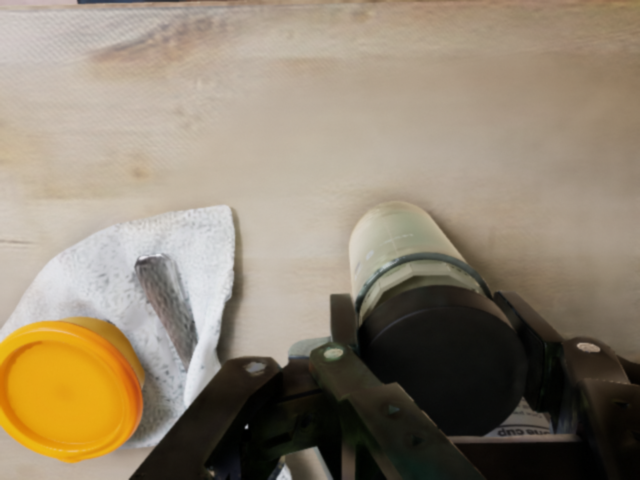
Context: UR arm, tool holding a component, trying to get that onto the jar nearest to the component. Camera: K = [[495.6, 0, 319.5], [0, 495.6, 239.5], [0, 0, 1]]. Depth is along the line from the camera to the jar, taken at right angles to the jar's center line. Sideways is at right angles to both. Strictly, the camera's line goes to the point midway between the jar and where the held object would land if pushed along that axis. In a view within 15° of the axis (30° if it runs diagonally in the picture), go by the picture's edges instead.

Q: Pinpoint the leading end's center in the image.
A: (431, 357)

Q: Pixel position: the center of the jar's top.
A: (429, 333)

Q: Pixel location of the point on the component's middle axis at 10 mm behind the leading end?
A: (439, 378)

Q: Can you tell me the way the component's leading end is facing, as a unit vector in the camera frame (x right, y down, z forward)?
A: [-0.02, -0.39, 0.92]

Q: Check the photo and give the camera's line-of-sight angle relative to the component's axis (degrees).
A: 38°

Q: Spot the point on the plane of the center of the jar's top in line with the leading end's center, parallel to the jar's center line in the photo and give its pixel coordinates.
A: (425, 341)

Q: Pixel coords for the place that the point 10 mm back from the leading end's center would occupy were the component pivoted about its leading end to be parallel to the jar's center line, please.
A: (438, 375)

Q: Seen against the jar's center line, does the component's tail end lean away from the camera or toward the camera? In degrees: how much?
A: Away, 7°

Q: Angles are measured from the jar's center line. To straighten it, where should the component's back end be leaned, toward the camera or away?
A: It should be leaned toward the camera.

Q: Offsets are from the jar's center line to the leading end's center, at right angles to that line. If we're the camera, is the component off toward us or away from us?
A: away from us

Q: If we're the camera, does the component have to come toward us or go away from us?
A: toward us

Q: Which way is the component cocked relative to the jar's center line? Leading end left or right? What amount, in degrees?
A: 0°
